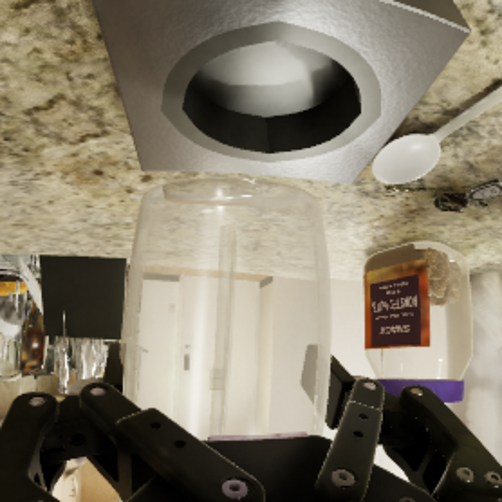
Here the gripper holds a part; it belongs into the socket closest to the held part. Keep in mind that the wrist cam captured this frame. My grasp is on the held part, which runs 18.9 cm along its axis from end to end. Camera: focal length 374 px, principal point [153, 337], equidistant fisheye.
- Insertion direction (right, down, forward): [0.05, -1.00, 0.07]
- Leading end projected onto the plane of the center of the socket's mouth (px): [227, 105]
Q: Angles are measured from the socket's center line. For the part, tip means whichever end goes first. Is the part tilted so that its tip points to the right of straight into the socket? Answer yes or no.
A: yes
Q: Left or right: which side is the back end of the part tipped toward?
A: Left
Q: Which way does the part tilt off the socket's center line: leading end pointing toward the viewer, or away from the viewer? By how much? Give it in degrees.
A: Toward, 19°
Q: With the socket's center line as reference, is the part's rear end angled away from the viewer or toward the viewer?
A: Away
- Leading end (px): [230, 188]
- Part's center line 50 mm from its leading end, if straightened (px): [230, 319]
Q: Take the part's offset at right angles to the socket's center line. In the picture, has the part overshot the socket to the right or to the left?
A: It has overshot to the left.
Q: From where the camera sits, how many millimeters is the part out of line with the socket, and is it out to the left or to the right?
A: 19.5 mm, to the left
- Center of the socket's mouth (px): [273, 107]
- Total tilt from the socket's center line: 19°
